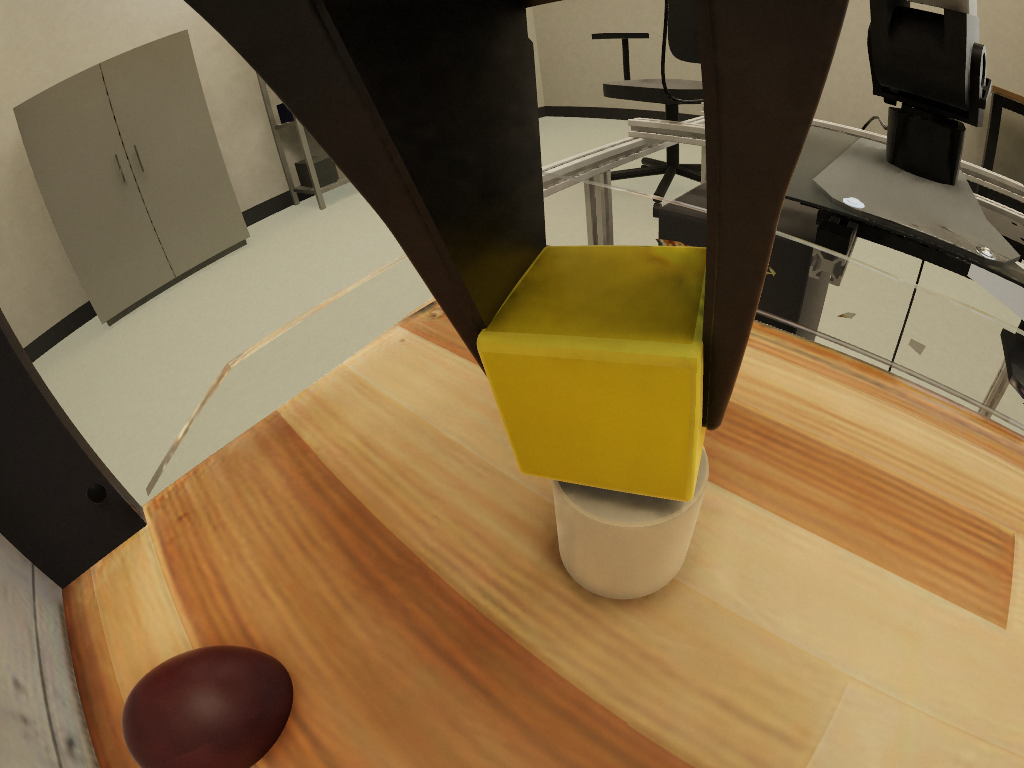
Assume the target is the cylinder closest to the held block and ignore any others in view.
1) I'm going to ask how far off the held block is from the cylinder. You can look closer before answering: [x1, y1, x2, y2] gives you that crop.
[440, 240, 800, 600]
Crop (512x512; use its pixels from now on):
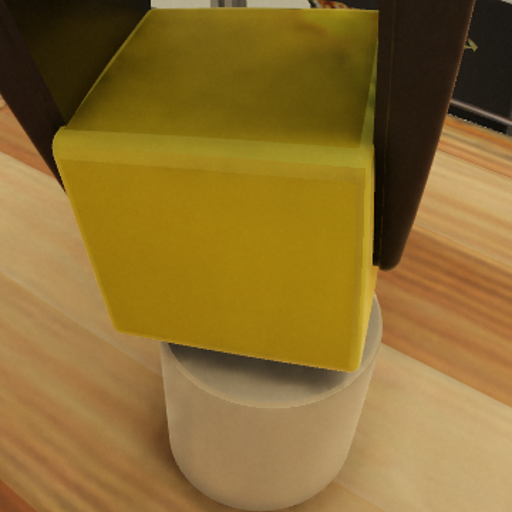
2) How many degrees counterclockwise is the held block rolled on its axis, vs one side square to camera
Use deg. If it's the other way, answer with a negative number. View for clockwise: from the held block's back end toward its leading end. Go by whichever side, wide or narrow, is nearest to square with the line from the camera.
-18
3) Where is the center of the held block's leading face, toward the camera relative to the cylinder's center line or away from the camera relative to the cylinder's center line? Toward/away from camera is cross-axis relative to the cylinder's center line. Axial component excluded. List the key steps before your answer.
Leading end at (262, 265), cylinder at (271, 309)
Gap along the axis ≈ 4.0 mm
Pushed straight on, it lands at (261, 287)
Its miss has a component of 21.7 px away from the camera
Scale that way ≈ 5.82 px/mm
Offset = 21.7 / 5.82 = 3.7 mm
Final answer: away
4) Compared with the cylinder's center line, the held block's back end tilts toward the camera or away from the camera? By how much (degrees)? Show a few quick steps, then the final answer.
If it were straight, the held block would be seen about 45° from end-on
It's seen about 43° from end-on
Its back end leans 45 - 43 = 2° toward the camera, so its leading end points away from the camera
Final answer: 2° toward
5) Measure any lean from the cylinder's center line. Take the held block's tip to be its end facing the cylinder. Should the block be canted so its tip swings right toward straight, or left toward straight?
Left
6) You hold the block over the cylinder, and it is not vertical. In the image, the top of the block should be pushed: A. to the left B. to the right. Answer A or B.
B
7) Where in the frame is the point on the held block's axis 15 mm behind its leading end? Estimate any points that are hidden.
(251, 172)
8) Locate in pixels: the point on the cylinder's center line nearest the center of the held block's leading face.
(272, 287)
